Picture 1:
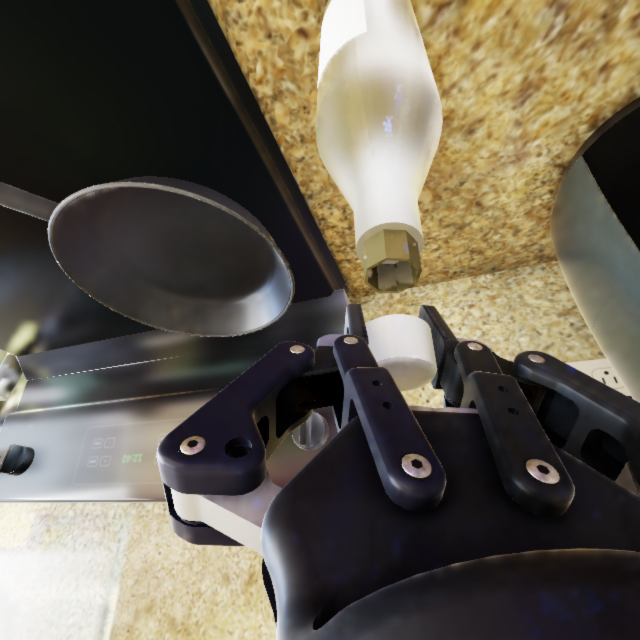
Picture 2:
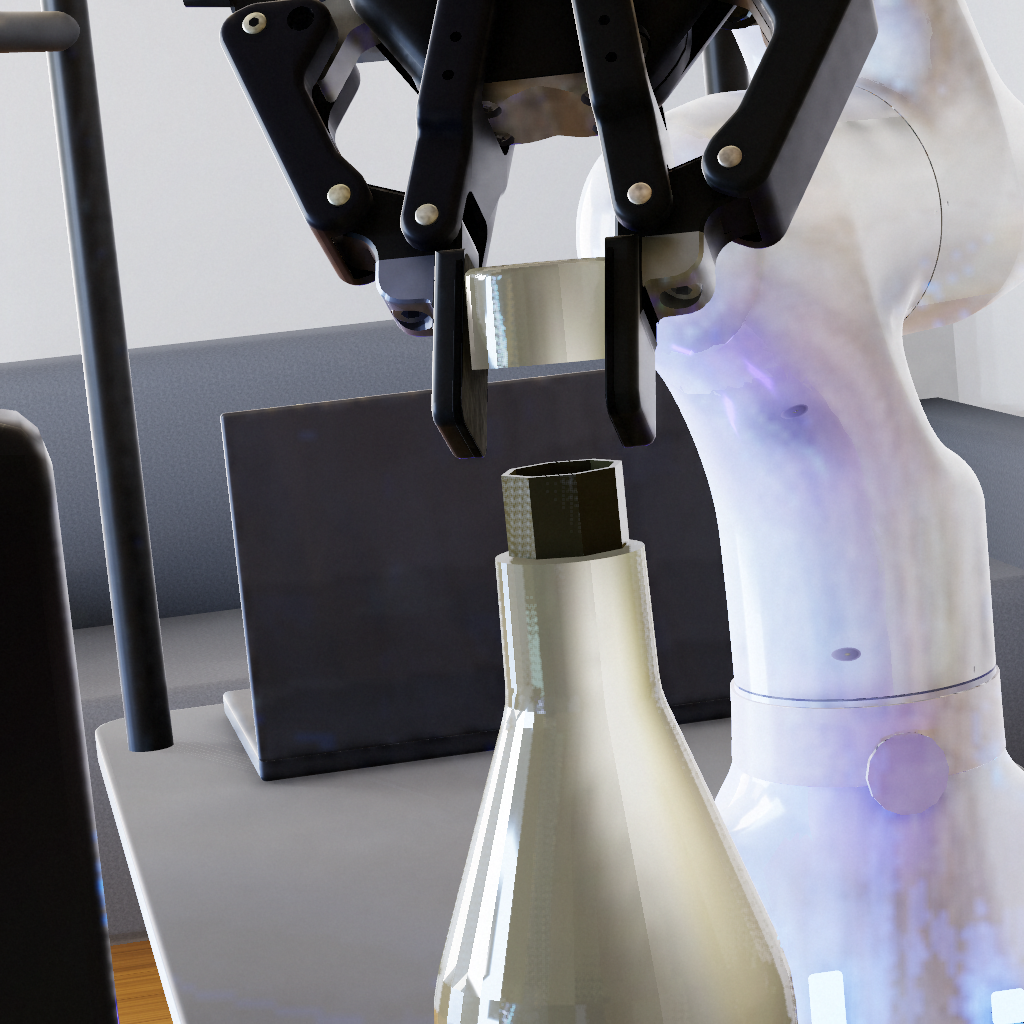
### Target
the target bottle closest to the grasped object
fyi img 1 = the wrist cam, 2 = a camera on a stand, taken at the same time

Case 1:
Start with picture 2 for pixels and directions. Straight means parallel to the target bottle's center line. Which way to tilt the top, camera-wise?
Toward the camera.

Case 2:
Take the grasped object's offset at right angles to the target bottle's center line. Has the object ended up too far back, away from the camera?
No

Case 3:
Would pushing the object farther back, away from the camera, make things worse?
No
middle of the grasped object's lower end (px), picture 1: [394, 335]
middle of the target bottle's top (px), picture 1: [392, 276]
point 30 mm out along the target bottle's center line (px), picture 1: [398, 336]
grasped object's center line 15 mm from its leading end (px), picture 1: [397, 366]
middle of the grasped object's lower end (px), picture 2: [547, 362]
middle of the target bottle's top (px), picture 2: [561, 468]
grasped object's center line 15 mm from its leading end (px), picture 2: [540, 287]
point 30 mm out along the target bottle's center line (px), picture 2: [547, 322]
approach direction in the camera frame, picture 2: [0.10, 0.99, 0.13]
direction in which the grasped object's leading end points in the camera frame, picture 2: [0.09, 0.99, 0.06]
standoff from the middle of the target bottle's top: 22.8 mm
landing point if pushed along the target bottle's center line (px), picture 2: [558, 475]
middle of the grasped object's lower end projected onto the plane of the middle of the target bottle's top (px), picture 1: [390, 293]
